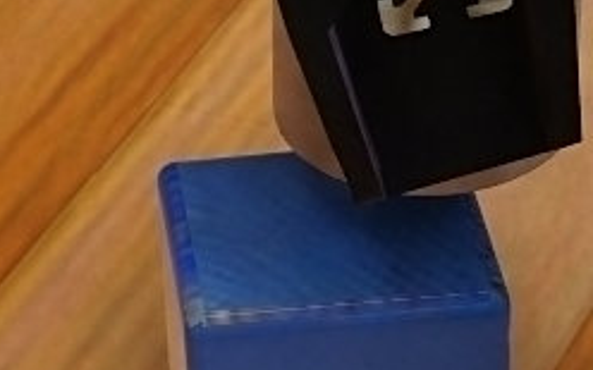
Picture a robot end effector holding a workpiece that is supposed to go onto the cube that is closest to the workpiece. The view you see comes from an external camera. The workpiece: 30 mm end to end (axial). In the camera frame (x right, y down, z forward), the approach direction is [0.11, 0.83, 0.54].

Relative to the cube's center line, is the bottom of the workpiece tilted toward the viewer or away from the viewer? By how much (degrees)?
away, 1 degree
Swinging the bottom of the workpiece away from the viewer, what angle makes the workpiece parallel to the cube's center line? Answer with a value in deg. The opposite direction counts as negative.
-1
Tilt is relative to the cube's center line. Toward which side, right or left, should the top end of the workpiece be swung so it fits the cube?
left
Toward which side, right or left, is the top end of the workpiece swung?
right
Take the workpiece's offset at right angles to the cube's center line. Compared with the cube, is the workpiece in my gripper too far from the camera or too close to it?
It's too far from the camera.
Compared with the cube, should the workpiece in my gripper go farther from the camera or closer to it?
It should go closer to the camera.
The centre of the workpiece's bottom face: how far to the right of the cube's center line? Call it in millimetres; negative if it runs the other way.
10
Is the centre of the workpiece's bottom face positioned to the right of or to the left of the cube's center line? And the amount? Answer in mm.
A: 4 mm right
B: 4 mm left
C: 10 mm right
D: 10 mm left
C
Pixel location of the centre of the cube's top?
[326, 223]
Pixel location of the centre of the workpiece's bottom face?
[423, 112]
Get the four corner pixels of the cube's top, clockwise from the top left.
[156, 157], [456, 127], [511, 294], [187, 326]
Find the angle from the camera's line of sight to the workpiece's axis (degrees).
56 degrees
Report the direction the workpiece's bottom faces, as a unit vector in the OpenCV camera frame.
[0.09, 0.82, 0.56]
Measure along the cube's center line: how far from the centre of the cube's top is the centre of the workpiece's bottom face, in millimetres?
8 mm
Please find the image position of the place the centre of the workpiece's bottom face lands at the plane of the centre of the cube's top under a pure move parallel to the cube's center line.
[424, 179]
